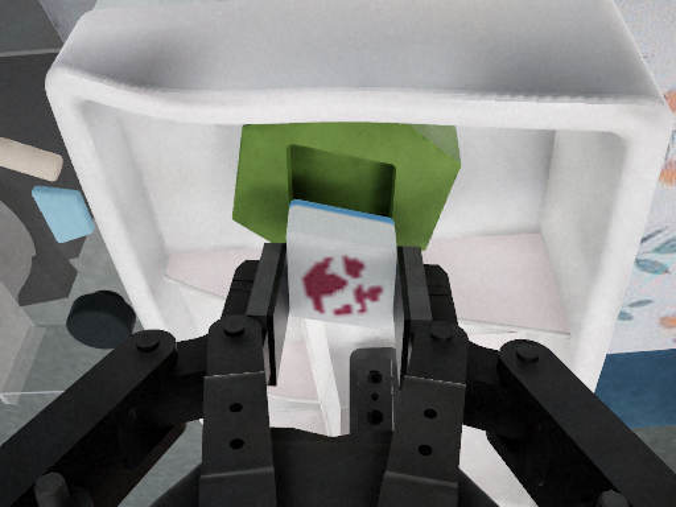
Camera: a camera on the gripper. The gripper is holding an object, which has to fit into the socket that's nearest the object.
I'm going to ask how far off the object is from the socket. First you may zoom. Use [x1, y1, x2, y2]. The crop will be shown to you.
[220, 70, 450, 300]
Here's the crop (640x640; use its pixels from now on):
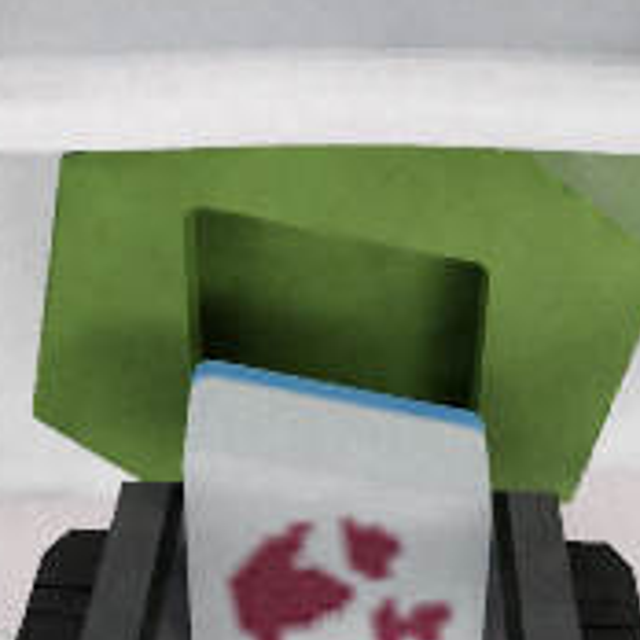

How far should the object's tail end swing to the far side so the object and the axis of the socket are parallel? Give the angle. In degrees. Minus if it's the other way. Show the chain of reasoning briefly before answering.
Leading end at (338, 491)
10 mm back along its center line: (338, 549)
If it were straight, that would be at (335, 559)
The difference has a component of 9.9 px to the near side
At about 6.35 px/mm, that's 9.9 / 6.35 = 1.6 mm
Its tail end leans asin(1.6 / 10) = 9° that way, so its leading end points to the far side
=> +9

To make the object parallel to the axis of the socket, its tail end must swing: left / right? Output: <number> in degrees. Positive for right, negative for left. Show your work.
Leading end at (338, 491)
10 mm back along its center line: (338, 549)
If it were straight, that would be at (335, 559)
The difference has a component of 2.2 px right
At about 9.53 px/mm, that's 2.2 / 9.53 = 0.2 mm
Its tail end leans asin(0.2 / 10) = 1° that way, so its leading end points left
=> -1

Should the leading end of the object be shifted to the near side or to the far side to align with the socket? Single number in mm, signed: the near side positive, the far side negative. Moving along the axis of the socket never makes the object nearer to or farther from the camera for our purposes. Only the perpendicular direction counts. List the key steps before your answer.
Leading end at (338, 491), socket at (336, 348)
Gap along the axis ≈ 12.0 mm
Pushed straight in, it lands at (341, 414)
Its miss has a component of 65.9 px to the far side
Scale that way ≈ 6.59 px/mm
Offset = 65.9 / 6.59 = 10.0 mm
=> +10.0
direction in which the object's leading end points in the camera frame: [0.00, -0.62, 0.79]
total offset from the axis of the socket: 10.0 mm
